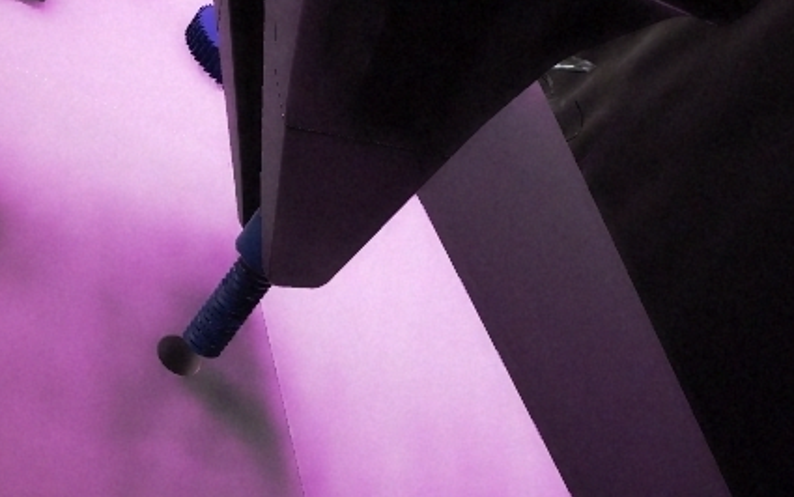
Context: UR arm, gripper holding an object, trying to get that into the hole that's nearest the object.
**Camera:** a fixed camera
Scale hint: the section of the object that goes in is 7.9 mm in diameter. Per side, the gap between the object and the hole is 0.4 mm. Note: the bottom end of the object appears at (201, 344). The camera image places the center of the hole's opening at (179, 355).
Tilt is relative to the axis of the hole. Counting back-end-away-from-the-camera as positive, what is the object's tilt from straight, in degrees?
13 degrees

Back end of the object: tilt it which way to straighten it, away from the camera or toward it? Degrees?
Toward the camera, 13°
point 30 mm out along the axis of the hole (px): (269, 248)
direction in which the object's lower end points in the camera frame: [-0.59, 0.79, 0.15]
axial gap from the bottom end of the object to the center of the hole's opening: 5.1 mm
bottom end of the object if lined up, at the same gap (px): (194, 338)
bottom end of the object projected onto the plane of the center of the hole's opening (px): (186, 360)
